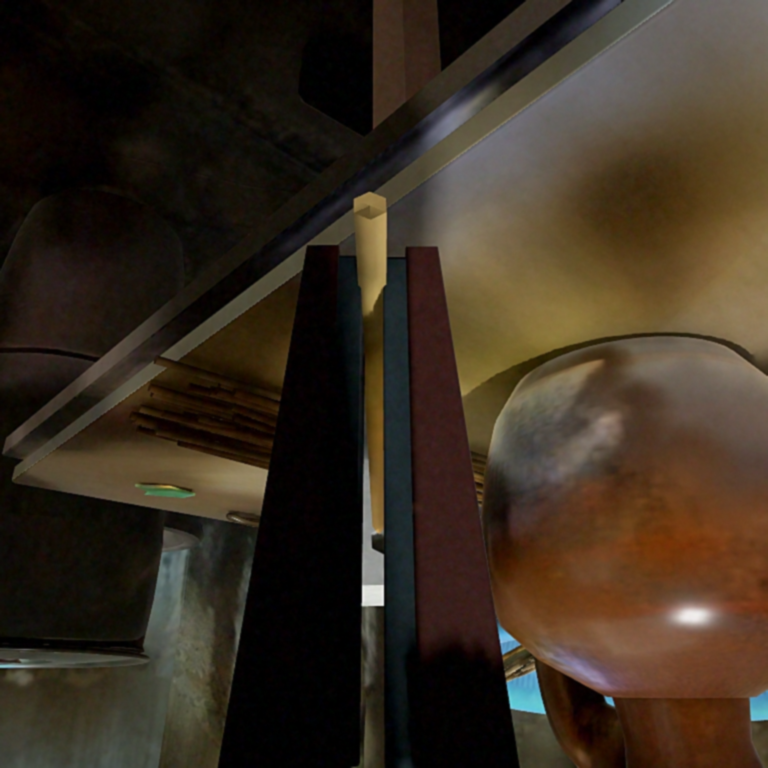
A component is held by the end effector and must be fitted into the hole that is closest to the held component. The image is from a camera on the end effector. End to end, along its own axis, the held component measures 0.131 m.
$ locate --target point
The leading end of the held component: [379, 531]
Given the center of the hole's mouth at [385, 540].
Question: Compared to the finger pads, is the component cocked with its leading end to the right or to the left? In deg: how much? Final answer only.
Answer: 0°
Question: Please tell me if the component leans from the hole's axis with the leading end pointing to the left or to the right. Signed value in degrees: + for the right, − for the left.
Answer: 1
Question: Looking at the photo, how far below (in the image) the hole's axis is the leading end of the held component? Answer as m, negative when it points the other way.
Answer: 0.0003
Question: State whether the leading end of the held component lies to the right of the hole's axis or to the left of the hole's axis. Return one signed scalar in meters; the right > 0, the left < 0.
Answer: -0.0022
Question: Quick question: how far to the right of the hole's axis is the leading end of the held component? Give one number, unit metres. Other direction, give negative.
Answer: -0.0022
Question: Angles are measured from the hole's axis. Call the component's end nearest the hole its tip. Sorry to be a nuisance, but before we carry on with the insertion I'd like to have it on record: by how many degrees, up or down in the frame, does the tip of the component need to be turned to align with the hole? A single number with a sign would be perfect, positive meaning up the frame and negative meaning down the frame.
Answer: +4°
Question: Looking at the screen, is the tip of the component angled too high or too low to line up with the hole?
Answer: Too low
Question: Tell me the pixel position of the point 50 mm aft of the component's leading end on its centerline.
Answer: [377, 468]
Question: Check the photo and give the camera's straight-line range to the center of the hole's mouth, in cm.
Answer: 20.8 cm
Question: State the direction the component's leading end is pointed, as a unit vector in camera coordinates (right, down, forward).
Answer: [0.00, 0.48, 0.88]
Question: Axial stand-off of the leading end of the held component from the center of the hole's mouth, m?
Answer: Hard to tell when looking along the axis: about 0.0100 to 0.0320 m. A look from the side would help.
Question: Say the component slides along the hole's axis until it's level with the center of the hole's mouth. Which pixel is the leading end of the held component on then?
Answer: [378, 541]
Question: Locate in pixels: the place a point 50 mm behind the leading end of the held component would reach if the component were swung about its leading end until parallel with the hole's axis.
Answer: [382, 482]
